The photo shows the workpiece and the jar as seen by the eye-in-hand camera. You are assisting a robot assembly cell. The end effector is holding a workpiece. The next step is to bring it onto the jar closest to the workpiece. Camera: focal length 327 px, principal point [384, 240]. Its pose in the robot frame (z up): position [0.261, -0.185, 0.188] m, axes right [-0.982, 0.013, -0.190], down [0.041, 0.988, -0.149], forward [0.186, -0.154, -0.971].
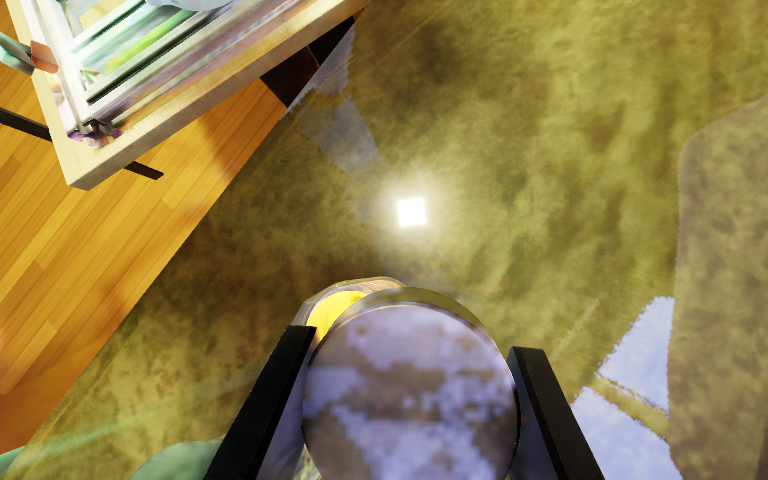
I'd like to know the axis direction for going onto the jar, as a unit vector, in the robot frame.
[0.00, 0.00, -1.00]
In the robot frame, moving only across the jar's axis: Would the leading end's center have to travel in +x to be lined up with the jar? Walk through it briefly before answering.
Move right ≈ -25.1 mm, along [-1.00, 0.01, 0.00]
Move down in the image ≈ -3.6 mm, along [0.01, 1.00, 0.00]
x: -25.1 × -1.0 + -3.6 × 0.01 = 25.1 mm
Final answer: Yes
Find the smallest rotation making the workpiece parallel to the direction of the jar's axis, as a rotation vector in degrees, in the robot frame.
[9, 3, 0]
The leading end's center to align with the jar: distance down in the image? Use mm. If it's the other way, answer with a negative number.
-3.6
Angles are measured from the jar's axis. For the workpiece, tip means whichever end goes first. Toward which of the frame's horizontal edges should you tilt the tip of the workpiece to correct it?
Toward the bottom edge
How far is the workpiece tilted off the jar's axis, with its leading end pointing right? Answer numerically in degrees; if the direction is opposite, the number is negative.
-4
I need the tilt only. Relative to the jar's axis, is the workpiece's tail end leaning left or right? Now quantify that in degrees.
Right, 4°
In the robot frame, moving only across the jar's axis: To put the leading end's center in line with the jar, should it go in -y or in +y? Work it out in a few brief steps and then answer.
Move right ≈ -25.1 mm, along [-1.00, 0.01, 0.00]
Move down in the image ≈ -3.6 mm, along [0.01, 1.00, 0.00]
y: -25.1 × 0.01 + -3.6 × 1.0 = -3.9 mm
Final answer: -y
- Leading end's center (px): [407, 383]
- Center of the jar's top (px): [341, 345]
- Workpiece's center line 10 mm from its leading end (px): [404, 405]
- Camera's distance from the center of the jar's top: 11.5 cm
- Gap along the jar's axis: 27.1 mm
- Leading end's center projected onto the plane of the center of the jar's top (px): [417, 360]
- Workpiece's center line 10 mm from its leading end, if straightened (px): [401, 397]
